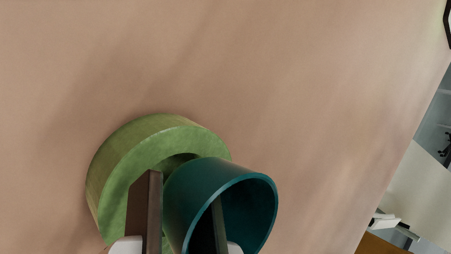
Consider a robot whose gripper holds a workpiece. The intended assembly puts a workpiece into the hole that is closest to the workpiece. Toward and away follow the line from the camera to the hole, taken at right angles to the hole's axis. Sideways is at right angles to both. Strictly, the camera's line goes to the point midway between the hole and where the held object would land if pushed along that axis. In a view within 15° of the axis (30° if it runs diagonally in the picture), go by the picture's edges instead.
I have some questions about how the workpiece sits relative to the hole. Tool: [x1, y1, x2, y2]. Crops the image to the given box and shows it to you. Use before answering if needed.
[120, 84, 290, 254]
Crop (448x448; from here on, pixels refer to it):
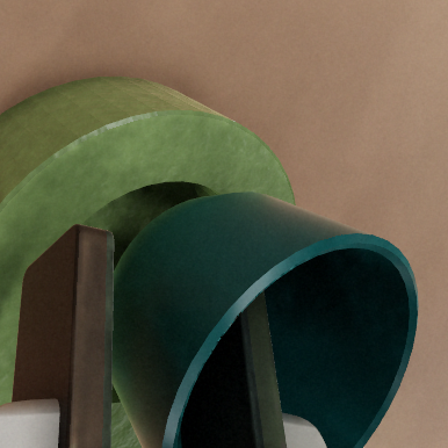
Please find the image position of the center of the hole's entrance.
(151,294)
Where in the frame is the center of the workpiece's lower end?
(190,280)
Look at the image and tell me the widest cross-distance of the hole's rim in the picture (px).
255 px
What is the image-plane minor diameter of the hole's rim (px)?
179 px
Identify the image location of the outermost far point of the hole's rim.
(210,348)
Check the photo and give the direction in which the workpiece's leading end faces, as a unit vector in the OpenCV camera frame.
[-0.62, -0.29, 0.73]
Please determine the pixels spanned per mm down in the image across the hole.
4.2
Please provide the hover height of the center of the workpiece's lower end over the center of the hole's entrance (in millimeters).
7.3 mm
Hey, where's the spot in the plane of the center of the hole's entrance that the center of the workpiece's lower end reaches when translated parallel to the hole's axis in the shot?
(175,266)
